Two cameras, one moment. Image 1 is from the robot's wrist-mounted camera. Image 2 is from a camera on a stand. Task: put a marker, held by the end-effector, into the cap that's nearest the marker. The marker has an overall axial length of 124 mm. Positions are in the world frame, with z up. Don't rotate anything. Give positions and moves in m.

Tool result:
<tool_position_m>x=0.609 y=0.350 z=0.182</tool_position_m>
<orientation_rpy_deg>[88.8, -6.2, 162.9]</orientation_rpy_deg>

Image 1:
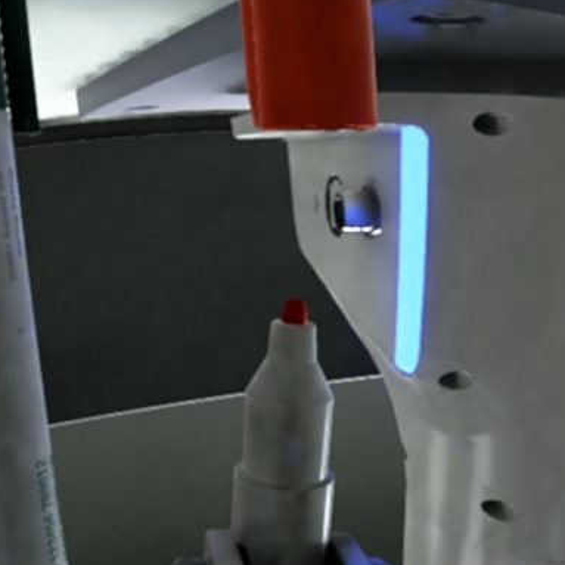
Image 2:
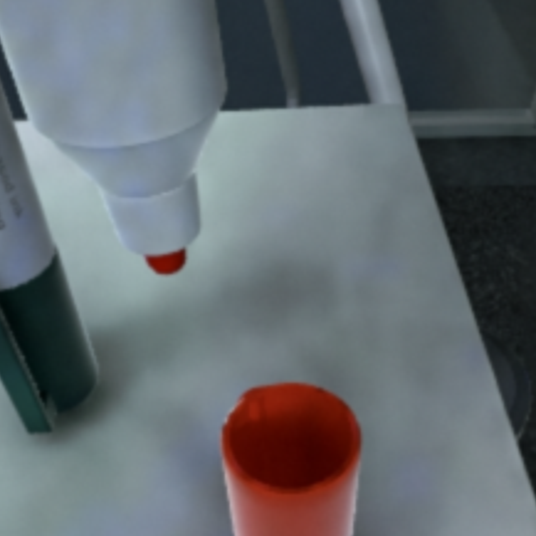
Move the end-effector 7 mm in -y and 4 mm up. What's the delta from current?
x=0.000 y=-0.007 z=0.004
